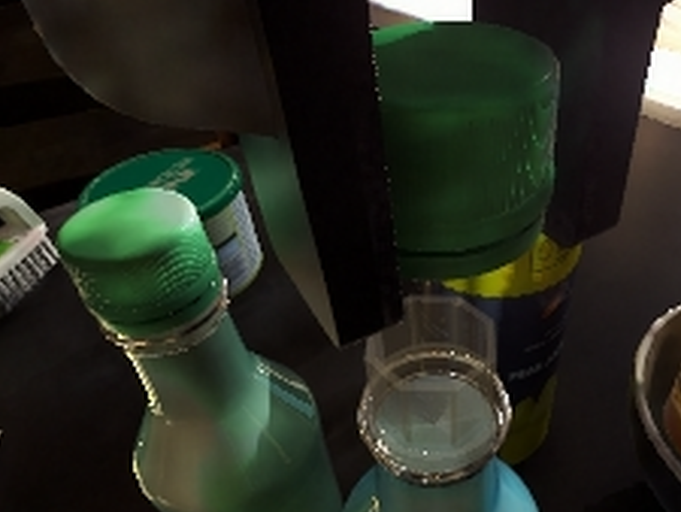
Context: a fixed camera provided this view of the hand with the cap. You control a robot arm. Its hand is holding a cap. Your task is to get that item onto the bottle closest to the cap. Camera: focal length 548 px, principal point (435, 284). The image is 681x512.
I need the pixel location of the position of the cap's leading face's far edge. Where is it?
(437, 164)
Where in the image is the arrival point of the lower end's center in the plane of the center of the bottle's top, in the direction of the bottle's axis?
(444, 343)
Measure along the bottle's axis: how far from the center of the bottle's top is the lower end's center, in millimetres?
23.3 mm
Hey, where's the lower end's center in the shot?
(440, 215)
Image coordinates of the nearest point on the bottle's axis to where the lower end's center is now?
(424, 211)
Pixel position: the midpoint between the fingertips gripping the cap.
(444, 244)
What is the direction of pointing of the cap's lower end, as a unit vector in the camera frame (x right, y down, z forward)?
[0.04, 0.74, 0.67]
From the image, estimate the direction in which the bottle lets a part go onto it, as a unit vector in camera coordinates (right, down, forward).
[0.03, 0.74, 0.67]
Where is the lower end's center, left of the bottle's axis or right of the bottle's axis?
Right
